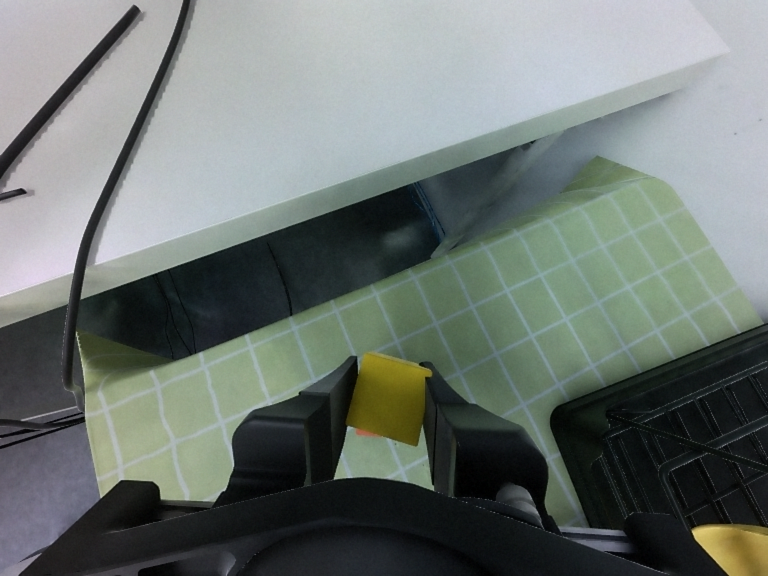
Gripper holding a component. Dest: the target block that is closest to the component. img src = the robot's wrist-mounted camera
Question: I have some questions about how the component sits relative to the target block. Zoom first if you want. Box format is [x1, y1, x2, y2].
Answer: [280, 300, 490, 510]
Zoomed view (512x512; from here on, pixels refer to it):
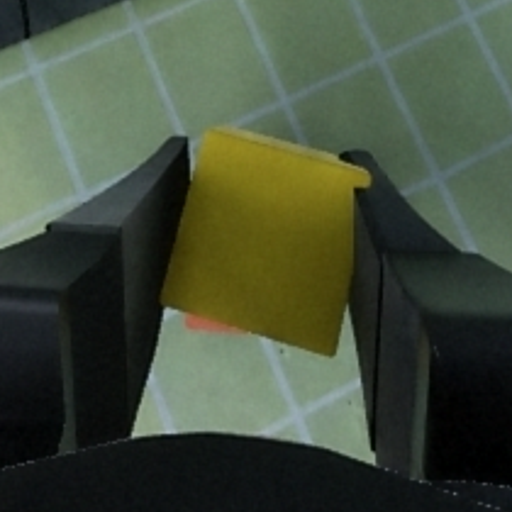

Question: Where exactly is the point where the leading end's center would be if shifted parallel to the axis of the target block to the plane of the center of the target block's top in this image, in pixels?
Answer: [270, 207]

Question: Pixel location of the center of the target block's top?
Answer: [261, 258]

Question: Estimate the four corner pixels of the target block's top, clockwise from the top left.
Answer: [199, 178], [335, 190], [326, 342], [183, 331]

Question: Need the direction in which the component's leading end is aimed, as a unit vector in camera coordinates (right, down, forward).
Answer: [0.05, 0.23, 0.97]

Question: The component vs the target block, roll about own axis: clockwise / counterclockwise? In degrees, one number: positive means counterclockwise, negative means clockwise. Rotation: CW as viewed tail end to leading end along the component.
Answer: -9.2

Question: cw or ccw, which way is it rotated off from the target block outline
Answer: cw

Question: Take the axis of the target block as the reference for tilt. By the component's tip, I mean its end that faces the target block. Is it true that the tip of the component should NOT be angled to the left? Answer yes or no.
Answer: no

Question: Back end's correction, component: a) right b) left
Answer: a

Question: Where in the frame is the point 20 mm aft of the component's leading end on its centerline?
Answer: [269, 224]

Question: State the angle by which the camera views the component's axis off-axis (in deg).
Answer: 8.7

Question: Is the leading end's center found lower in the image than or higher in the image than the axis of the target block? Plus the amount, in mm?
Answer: 12.2 mm higher

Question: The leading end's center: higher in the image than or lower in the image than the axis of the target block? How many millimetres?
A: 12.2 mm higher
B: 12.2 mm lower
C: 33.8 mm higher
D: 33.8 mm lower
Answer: A

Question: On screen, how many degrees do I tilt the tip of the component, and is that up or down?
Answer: 2.0°, up

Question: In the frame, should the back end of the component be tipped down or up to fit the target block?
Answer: down

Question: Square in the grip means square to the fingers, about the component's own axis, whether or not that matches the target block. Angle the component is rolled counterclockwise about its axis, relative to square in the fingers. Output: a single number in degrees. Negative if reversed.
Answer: -12.3

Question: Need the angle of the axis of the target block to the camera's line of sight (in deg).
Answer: 15.2

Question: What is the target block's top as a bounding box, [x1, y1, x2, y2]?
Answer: [183, 178, 335, 342]

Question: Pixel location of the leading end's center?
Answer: [271, 209]

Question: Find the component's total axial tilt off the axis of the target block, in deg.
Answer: 6.9

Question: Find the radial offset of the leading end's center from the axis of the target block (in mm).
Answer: 12.4
